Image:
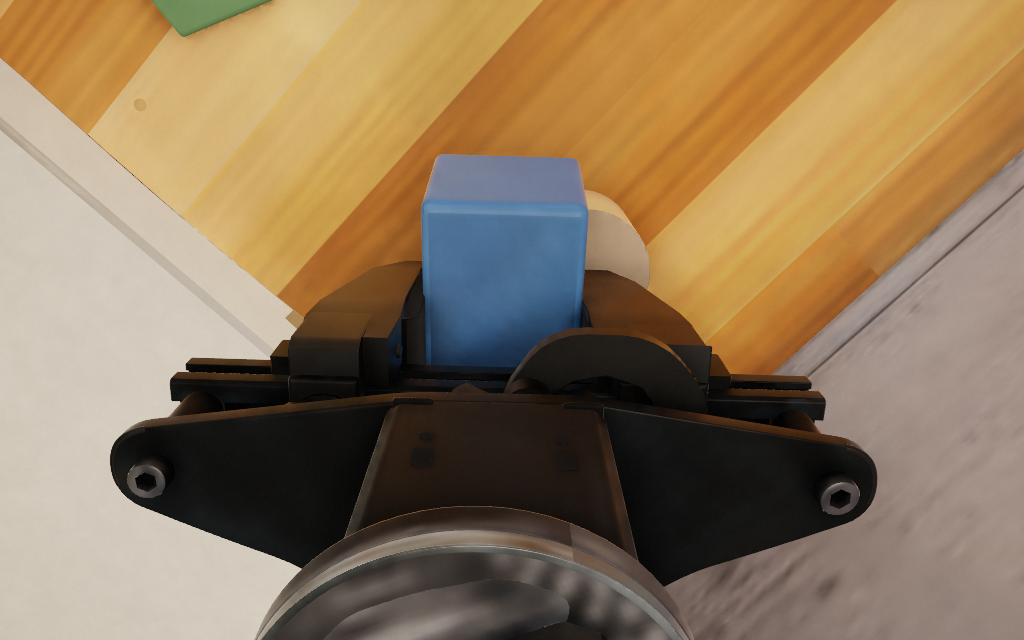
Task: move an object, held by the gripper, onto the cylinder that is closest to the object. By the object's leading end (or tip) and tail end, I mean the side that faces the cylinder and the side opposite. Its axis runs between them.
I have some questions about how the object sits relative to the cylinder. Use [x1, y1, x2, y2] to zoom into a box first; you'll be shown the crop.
[210, 100, 750, 640]
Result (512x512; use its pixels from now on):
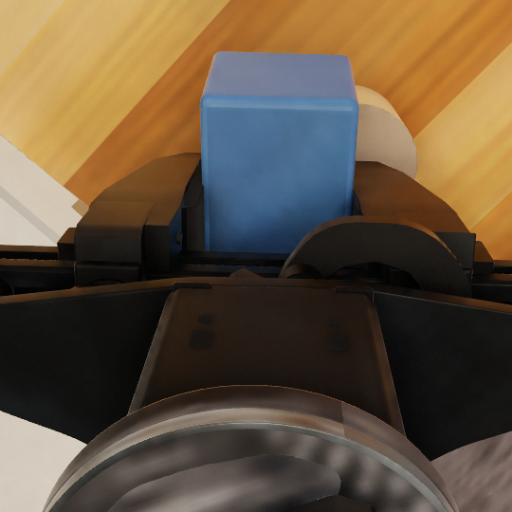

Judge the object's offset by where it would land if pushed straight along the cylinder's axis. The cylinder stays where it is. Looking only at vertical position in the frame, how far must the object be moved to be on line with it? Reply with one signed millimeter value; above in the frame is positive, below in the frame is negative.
+2.6 mm

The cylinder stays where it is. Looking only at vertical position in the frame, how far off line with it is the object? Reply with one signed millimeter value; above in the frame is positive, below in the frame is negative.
-2.6 mm

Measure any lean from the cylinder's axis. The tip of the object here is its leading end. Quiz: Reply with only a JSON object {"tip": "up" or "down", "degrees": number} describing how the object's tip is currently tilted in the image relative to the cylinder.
{"tip": "up", "degrees": 10}

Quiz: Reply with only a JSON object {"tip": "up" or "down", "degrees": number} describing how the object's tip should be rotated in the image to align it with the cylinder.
{"tip": "down", "degrees": 10}

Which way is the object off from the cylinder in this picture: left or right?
left

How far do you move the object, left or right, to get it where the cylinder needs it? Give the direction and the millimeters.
17.7 mm right
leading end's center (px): (278,181)
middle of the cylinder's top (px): (356,164)
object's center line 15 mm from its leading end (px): (277,211)
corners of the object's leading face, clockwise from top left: (213,49), (350,53), (334,295), (217,292)
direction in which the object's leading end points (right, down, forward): [0.01, -0.45, 0.89]
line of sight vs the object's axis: 25°
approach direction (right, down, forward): [0.01, -0.29, 0.96]

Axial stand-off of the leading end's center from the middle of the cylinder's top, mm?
Unclear when looking along the axis: roughly 0 to 17 mm. A look from the side would settle it.
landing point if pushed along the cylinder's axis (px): (279,175)
